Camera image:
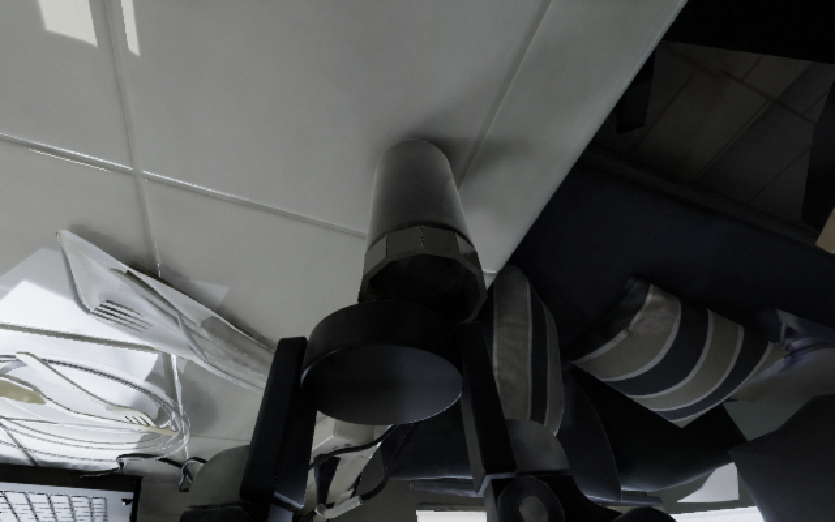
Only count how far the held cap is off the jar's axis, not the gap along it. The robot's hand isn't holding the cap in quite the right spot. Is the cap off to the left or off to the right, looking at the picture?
It's off to the left.
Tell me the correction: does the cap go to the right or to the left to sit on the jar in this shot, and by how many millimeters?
To the right, 11.8 millimeters
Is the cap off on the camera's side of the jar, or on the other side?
the other side
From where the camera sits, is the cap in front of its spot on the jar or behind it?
behind
